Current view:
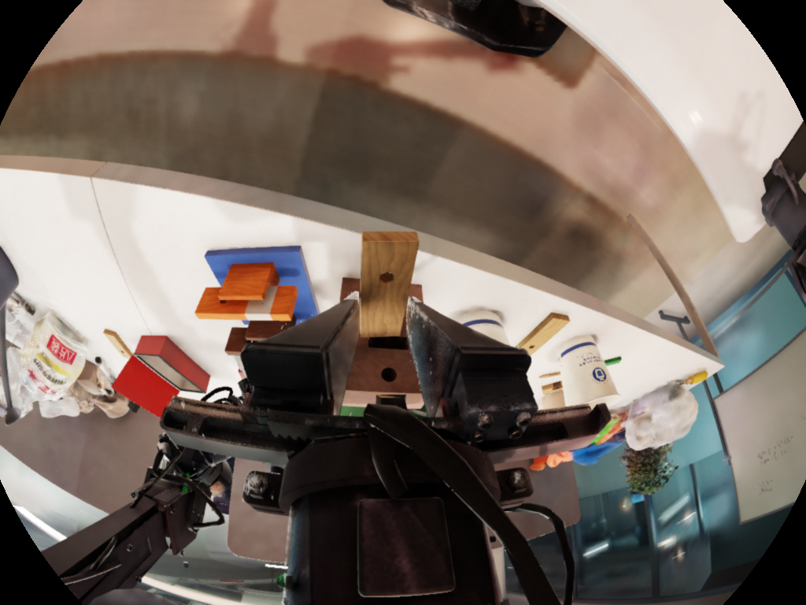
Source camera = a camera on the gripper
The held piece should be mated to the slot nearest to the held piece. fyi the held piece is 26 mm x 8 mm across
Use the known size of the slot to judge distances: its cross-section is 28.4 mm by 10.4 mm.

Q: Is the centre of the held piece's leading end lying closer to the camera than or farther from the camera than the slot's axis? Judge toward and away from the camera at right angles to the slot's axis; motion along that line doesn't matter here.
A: closer
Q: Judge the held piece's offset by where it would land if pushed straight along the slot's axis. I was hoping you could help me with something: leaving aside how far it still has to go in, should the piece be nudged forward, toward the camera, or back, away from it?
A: back
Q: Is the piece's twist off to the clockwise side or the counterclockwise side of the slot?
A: counterclockwise
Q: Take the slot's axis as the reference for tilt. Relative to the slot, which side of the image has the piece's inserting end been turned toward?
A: Right
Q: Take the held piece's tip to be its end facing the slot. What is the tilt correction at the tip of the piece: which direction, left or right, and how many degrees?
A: Left, 4°
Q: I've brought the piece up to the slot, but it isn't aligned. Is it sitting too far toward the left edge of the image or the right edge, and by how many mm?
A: The left edge, 7.4 mm
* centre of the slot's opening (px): (388, 342)
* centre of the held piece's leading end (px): (379, 332)
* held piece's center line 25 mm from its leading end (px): (382, 309)
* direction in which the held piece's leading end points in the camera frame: [-0.12, 0.62, 0.78]
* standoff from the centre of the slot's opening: 14.0 mm
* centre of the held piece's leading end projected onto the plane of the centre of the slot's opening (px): (377, 342)
